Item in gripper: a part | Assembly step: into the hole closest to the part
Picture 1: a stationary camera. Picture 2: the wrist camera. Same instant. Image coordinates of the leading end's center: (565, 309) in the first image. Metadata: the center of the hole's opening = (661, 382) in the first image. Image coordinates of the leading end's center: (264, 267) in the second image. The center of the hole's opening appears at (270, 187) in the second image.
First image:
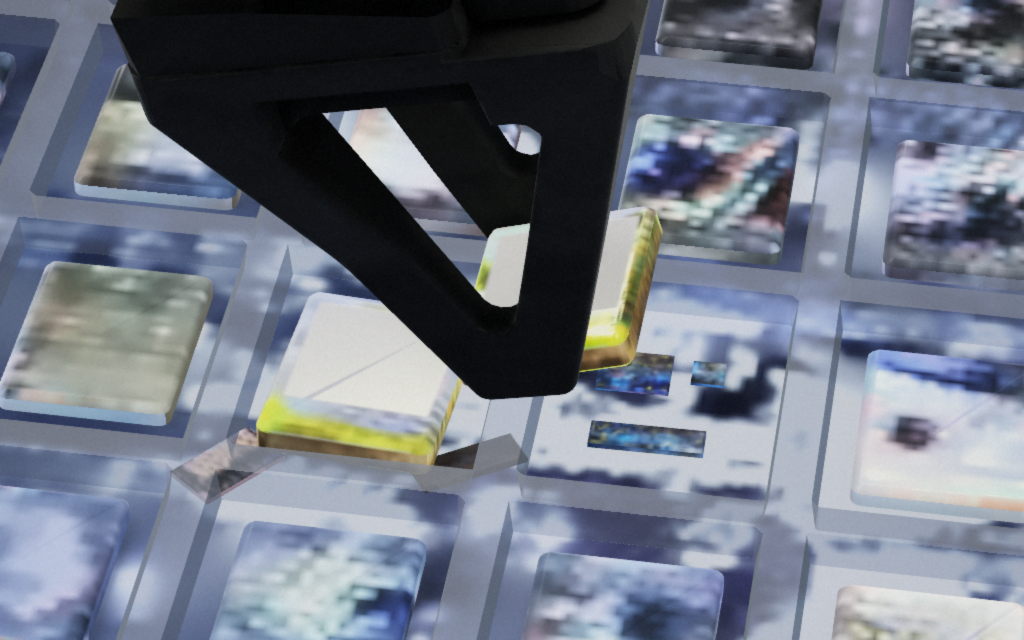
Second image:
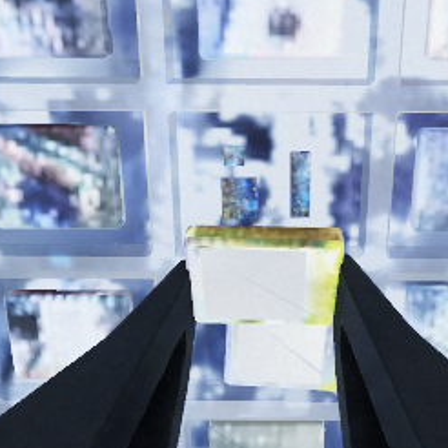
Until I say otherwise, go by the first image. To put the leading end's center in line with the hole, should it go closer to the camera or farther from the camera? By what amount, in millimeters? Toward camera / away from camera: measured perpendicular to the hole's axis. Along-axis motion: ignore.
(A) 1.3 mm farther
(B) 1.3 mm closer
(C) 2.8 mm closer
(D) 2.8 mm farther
C
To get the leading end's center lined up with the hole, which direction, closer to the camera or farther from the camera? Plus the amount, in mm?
2.8 mm closer
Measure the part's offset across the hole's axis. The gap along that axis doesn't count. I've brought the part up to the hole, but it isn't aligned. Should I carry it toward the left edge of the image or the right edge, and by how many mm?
The right edge, 14.4 mm
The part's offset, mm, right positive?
-14.4 mm
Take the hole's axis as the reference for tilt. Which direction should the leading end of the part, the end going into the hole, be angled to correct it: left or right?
left
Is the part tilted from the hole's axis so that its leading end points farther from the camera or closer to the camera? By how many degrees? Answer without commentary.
3 degrees closer
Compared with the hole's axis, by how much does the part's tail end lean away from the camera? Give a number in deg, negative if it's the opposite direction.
3
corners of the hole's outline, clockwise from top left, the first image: (561, 271), (800, 295), (768, 501), (514, 474)
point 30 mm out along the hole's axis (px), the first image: (667, 223)
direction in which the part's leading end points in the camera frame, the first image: [0.30, 0.77, 0.57]
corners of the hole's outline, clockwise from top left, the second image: (167, 110), (373, 112), (364, 258), (174, 257)
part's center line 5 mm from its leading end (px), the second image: (263, 285)
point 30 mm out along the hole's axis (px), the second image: (268, 247)
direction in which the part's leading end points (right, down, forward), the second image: [0.02, -0.54, 0.84]
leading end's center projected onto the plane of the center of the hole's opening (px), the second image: (265, 244)
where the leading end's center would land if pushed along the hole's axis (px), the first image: (564, 367)
